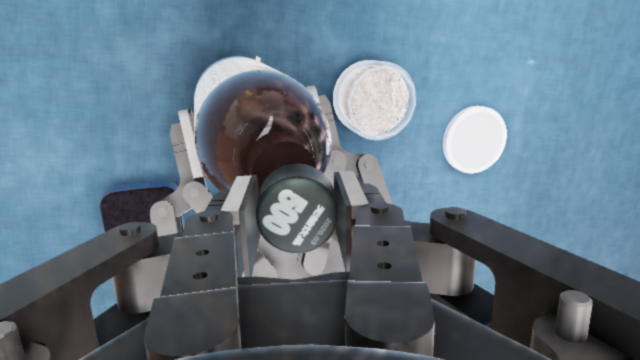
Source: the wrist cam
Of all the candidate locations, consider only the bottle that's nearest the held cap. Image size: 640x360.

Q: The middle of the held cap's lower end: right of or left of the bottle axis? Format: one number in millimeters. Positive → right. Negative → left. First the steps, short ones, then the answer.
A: Leading end at (297,200), bottle at (284,173)
Gap along the axis ≈ 5.1 mm
Pushed straight on, it lands at (294,195)
Its miss has a component of 8.9 px right
Scale that way ≈ 2.65 px/mm
Offset = 8.9 / 2.65 = 3.4 mm
Answer: 3.4

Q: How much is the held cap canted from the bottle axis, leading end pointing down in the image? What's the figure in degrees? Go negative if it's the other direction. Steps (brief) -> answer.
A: Leading end at (297,200)
10 mm back along its center line: (297,210)
If it were straight, that would be at (303,210)
The difference has a component of 0.5 px down in the image
At about 2.7 px/mm, that's 0.5 / 2.7 = 0.2 mm
Its tail end leans asin(0.2 / 10) = 1° that way, so its leading end points up in the image
Answer: -1

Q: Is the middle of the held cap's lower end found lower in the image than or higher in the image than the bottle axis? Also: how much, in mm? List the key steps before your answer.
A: Leading end at (297,200), bottle at (284,173)
Gap along the axis ≈ 5.1 mm
Pushed straight on, it lands at (294,195)
Its miss has a component of 22.9 px down in the image
Scale that way ≈ 2.55 px/mm
Offset = 22.9 / 2.55 = 9.0 mm
Answer: 9.0 mm lower

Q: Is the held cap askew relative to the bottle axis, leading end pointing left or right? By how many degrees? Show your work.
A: Leading end at (297,200)
10 mm back along its center line: (297,210)
If it were straight, that would be at (303,210)
The difference has a component of 5.8 px left
At about 2.84 px/mm, that's 5.8 / 2.84 = 2.0 mm
Its tail end leans asin(2.0 / 10) = 12° that way, so its leading end points right
Answer: 12 degrees right

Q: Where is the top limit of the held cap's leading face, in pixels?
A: (296,163)

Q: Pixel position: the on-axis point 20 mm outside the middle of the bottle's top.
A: (296,190)

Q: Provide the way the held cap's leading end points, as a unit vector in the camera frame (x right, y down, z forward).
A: [-0.05, -0.32, 0.94]

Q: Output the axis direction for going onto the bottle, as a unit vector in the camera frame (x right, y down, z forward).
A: [-0.26, -0.30, 0.92]

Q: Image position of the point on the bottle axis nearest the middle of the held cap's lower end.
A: (287,177)
